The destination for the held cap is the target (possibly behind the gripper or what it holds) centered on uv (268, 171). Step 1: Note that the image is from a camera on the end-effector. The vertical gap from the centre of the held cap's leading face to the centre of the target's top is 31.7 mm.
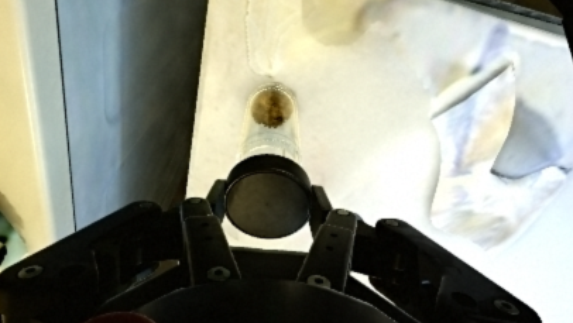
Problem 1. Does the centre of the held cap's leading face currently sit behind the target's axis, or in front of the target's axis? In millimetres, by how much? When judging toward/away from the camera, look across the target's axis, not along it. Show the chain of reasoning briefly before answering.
Leading end at (268,190), target at (268,171)
Gap along the axis ≈ 31.7 mm
Pushed straight on, it lands at (270,158)
Its miss has a component of 13.5 px toward the viewer
Scale that way ≈ 1.19 px/mm
Offset = 13.5 / 1.19 = 11.3 mm
Final answer: In front, 11.3 mm

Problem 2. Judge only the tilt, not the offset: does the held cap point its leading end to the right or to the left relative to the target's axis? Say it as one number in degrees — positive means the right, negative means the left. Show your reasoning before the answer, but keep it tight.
Leading end at (268,190)
10 mm back along its center line: (267,201)
If it were straight, that would be at (267,202)
The difference has a component of 0.2 px to the right
At about 1.8 px/mm, that's 0.2 / 1.8 = 0.1 mm
Its back end leans asin(0.1 / 10) = 1° that way, so its leading end points to the left
Final answer: -1

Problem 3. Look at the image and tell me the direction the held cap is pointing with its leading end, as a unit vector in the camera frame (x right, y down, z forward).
[0.04, -0.45, 0.89]

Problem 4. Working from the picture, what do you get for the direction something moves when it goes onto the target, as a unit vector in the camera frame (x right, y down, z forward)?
[0.06, -0.49, 0.87]

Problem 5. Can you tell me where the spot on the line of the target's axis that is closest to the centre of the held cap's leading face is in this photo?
(265,204)

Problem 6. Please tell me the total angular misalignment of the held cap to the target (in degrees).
3°
